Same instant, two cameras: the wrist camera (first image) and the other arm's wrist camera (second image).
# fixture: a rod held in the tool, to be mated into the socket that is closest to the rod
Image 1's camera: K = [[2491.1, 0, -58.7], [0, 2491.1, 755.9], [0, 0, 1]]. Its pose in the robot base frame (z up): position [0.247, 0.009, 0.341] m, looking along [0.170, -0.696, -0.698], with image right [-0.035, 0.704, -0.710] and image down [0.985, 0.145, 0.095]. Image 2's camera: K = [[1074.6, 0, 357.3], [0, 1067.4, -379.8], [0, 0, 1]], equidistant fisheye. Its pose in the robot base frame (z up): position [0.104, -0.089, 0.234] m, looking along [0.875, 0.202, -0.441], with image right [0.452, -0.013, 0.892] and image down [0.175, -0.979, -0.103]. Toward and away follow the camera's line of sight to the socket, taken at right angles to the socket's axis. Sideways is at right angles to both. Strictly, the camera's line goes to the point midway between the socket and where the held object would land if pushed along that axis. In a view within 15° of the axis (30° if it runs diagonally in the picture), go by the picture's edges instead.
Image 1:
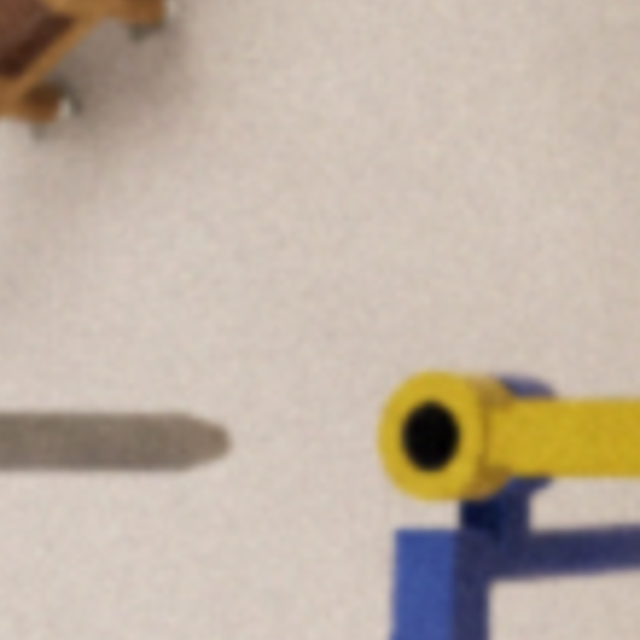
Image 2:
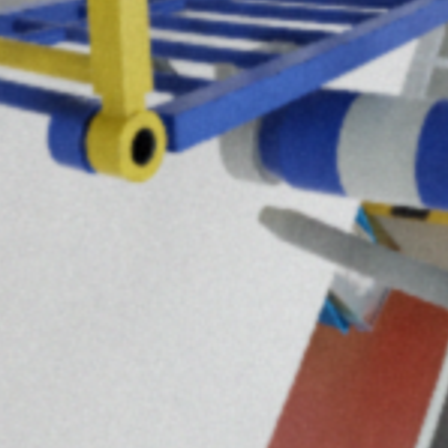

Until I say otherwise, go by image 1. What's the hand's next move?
Swing the rod's rear end 14° closer to the camera, pivoting on its leading end. Shift the rod 0.0089 m closer to the camera. Then guide it straight in.
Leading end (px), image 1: (220, 443)
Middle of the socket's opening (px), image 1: (429, 436)
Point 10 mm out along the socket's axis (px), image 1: (375, 437)
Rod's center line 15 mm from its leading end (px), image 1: (101, 442)
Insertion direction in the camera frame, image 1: [0.71, -0.09, 0.70]
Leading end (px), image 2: (263, 214)
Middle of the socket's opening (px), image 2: (143, 146)
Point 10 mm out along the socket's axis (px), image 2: (188, 155)
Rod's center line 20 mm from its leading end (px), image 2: (366, 257)
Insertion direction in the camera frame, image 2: [-0.89, 0.10, 0.44]
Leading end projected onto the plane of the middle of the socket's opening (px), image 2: (149, 190)
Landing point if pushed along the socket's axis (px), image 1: (361, 441)
